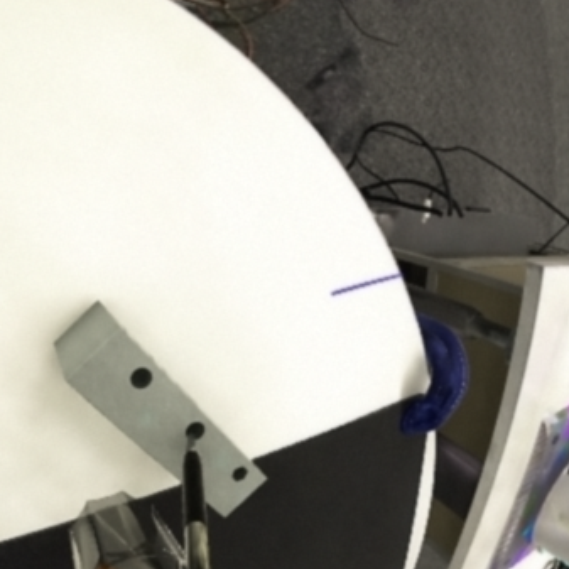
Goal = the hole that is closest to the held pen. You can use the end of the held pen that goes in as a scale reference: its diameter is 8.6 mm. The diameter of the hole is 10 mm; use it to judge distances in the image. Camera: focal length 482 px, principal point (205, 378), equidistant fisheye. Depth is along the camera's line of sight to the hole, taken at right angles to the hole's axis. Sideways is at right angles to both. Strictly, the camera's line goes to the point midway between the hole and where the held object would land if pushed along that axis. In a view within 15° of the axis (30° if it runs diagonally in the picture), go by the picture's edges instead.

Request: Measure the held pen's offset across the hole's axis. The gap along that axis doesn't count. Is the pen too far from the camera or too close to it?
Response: Too close to the camera, by 1.7 mm.
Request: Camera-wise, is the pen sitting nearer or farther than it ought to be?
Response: nearer
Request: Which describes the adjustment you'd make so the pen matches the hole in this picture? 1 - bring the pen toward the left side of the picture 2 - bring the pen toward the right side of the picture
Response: 2
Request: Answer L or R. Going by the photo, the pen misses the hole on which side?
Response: L
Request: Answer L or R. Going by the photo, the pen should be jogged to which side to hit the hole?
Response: R
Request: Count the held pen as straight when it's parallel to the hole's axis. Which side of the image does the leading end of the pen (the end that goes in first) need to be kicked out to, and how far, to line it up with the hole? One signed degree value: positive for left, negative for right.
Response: 17°
